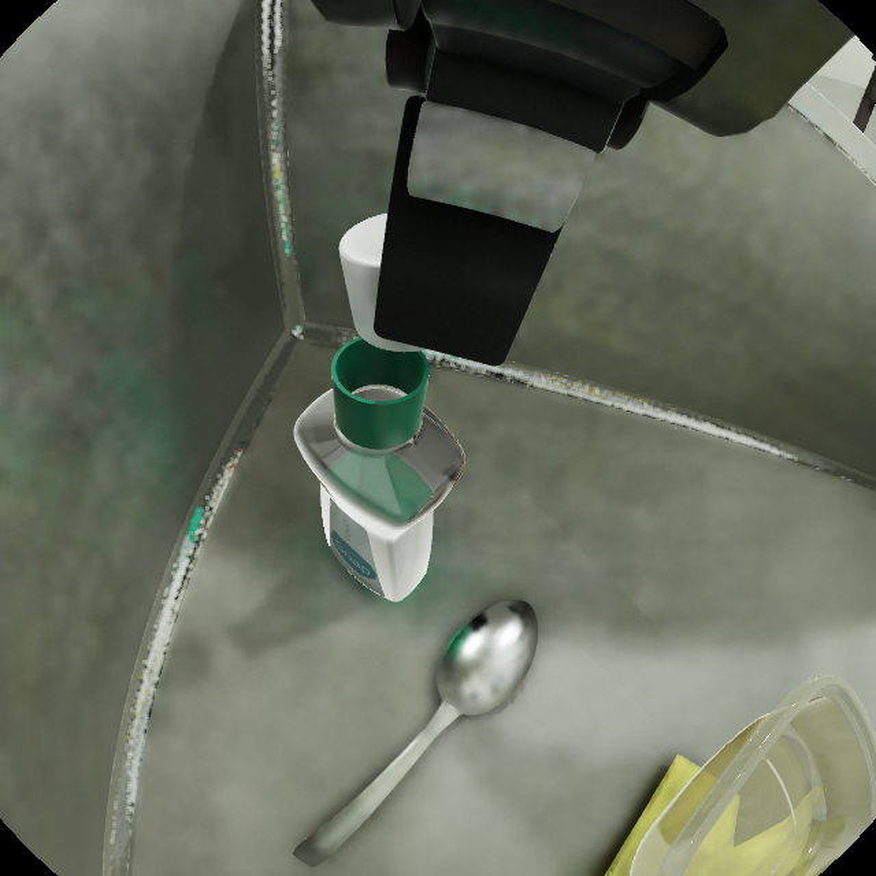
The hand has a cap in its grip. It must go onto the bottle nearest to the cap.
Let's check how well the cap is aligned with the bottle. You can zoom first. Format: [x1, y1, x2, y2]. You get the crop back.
[260, 230, 520, 490]
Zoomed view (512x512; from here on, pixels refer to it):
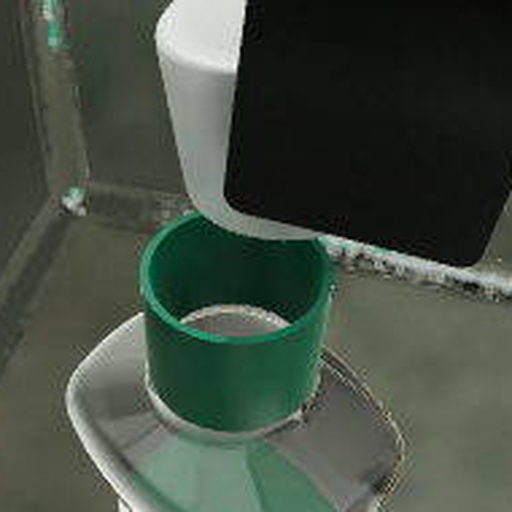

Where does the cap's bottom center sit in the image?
[298, 164]

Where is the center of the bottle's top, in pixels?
[237, 268]

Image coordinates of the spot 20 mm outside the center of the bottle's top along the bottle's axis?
[245, 107]

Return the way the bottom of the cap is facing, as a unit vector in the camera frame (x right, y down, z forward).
[0.03, 0.56, 0.83]

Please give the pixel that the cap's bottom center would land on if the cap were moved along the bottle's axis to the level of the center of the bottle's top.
[291, 224]

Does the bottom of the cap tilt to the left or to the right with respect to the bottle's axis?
right

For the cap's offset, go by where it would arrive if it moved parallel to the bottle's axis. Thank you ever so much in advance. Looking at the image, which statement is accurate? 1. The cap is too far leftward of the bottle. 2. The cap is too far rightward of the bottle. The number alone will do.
2

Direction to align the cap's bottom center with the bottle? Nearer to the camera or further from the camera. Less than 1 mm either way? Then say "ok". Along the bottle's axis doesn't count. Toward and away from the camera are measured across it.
nearer

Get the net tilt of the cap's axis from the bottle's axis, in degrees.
10°
